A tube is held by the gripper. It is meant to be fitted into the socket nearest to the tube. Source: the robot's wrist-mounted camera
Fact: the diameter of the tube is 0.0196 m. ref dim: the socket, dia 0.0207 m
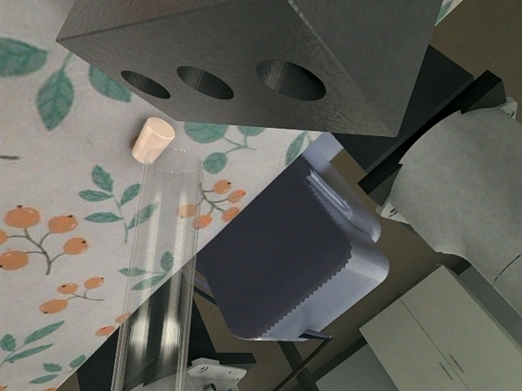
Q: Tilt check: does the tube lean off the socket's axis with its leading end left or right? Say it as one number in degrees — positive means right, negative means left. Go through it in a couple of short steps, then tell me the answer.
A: Leading end at [174, 160]
50 mm back along its center line: [157, 315]
If it were straight, that would be at [112, 304]
The difference has a component of 43.1 px right
At about 3.36 px/mm, that's 43.1 / 3.36 = 12.8 mm
Its back end leans asin(12.8 / 50) = 15° that way, so its leading end points left
Answer: -15

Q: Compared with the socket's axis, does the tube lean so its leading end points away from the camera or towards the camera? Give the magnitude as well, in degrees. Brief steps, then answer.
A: If it were straight, the tube would be seen about 81° from end-on
It's seen about 65° from end-on
Its back end leans 81 - 65 = 16° towards the camera, so its leading end points away from the camera
Answer: away, 16°

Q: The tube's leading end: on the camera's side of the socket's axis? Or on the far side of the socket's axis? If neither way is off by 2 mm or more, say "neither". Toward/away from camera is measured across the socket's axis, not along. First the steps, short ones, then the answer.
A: Leading end at [174, 160], socket at [205, 83]
Gap along the axis ≈ 27.8 mm
Pushed straight in, it lands at [206, 87]
Its miss has a component of 3.0 px away from the camera
Scale that way ≈ 1.02 px/mm
Offset = 3.0 / 1.02 = 2.9 mm
Answer: far side

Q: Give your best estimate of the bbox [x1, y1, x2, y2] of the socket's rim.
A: [176, 65, 234, 99]

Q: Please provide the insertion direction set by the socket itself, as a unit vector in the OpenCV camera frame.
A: [0.36, -0.92, 0.16]

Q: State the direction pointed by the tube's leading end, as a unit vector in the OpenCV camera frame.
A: [0.03, -0.93, 0.36]

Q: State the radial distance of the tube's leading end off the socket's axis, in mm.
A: 3.0 mm
